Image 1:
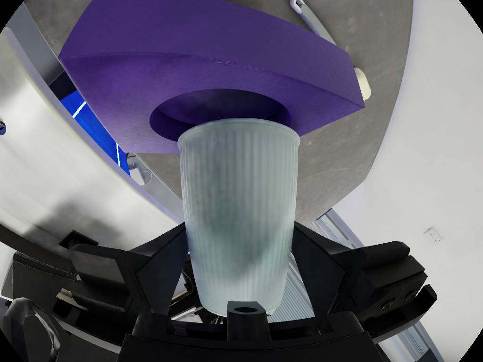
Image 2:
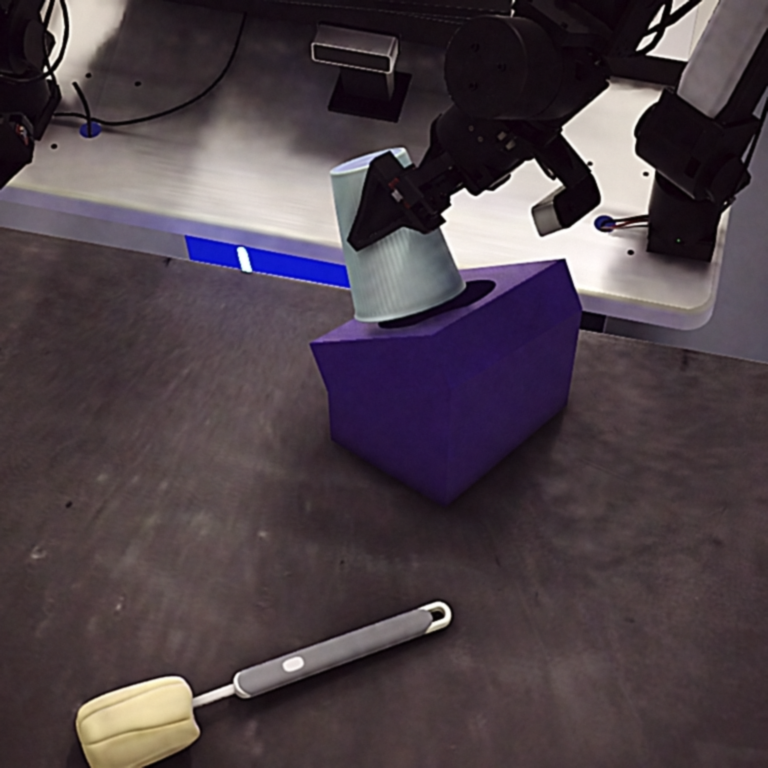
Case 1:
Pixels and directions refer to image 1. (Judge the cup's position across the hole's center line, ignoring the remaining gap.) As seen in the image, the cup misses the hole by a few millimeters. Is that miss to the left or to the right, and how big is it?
To the right, 12.0 mm
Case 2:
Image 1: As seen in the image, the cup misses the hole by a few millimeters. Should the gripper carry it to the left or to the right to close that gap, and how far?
To the left, 12.0 mm
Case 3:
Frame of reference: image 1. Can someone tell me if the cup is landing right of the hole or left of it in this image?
It's landing right of it.
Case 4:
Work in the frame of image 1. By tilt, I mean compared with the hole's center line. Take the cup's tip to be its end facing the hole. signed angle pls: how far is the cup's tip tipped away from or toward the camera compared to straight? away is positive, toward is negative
+3°
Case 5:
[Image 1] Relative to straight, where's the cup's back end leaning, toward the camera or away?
It's leaning toward the camera.
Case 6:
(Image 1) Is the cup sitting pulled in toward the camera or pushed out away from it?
Pushed out away from the camera, 12.6 mm.
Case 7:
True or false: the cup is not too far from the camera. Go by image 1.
False
